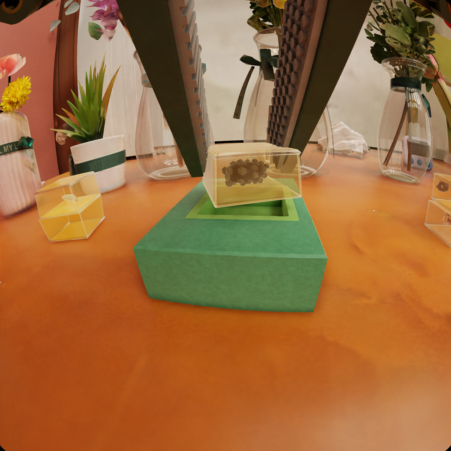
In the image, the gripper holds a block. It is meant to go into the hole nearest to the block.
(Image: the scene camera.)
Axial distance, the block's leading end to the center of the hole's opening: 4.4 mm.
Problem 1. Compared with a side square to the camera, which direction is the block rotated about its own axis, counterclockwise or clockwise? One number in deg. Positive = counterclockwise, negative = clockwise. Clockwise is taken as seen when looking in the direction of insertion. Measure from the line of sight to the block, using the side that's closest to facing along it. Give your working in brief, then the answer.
Across its leading end, its midline runs from [207, 193] to [281, 185]
Square to the camera, that would run from [207, 189] to [285, 188]
So it's rolled about 17° counterclockwise
Final answer: 17

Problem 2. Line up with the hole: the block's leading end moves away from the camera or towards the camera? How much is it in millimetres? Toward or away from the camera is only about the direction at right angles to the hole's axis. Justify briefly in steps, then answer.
Leading end at [246, 188], hole at [246, 198]
Gap along the axis ≈ 4.4 mm
Pushed straight in, it lands at [246, 199]
Its miss has a component of 1.3 px towards the camera
Scale that way ≈ 0.86 px/mm
Offset = 1.3 / 0.86 = 1.5 mm
Final answer: Away, 1.5 mm

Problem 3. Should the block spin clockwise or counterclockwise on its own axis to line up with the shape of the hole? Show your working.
Across its leading end, its midline runs from [207, 193] to [281, 185]
Matched to the hole, that would run from [208, 188] to [285, 189]
So it's rolled about 23° counterclockwise
Final answer: Clockwise

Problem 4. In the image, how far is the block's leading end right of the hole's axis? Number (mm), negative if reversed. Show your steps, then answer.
Leading end at [246, 188], hole at [246, 198]
Gap along the axis ≈ 4.4 mm
Pushed straight in, it lands at [246, 199]
Its miss has a component of 0.5 px right
Scale that way ≈ 2.6 px/mm
Offset = 0.5 / 2.6 = 0.2 mm
Final answer: 0.2
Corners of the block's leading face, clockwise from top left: [202, 182], [266, 176], [302, 197], [214, 208]
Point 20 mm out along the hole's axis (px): [244, 146]
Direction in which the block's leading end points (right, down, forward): [0.06, 0.90, 0.44]
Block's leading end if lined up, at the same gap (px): [245, 187]
